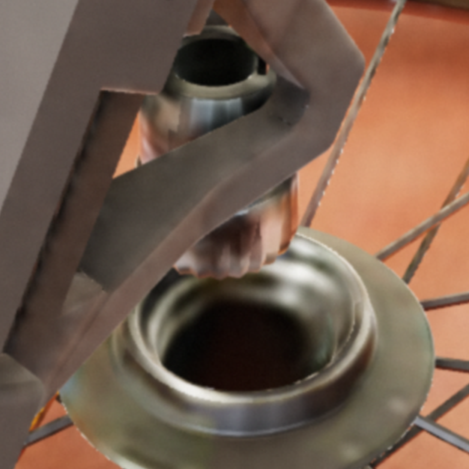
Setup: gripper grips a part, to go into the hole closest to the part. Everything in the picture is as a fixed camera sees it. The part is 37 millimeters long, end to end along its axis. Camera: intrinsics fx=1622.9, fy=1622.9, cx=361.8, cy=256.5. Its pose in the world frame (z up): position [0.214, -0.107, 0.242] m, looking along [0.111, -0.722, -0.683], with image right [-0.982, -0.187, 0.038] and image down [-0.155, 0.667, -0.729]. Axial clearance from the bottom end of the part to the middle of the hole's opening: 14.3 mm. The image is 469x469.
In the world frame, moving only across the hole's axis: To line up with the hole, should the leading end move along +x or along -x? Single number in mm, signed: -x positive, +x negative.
4.0
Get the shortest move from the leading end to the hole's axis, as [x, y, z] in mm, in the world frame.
[-4.0, 0.2, 0.0]
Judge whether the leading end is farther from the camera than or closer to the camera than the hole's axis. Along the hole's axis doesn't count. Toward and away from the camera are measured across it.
Farther
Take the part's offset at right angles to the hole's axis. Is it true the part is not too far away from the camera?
No
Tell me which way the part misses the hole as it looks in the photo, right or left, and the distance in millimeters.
Left, 3.8 millimeters
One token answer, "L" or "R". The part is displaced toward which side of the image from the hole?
L
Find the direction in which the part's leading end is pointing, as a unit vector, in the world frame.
[0.00, 0.02, -1.00]
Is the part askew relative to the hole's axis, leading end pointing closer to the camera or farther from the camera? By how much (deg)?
1 deg closer
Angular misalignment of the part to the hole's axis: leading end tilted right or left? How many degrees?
0 deg
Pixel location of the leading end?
(218, 231)
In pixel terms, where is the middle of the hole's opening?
(245, 306)
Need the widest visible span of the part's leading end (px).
156
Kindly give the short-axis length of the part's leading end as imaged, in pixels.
102
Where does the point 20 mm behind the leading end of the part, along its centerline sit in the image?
(215, 123)
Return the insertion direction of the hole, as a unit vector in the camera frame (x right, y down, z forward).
[-0.04, 0.73, 0.68]
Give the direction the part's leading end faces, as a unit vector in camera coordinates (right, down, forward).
[-0.04, 0.74, 0.67]
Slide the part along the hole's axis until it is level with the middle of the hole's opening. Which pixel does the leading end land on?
(220, 300)
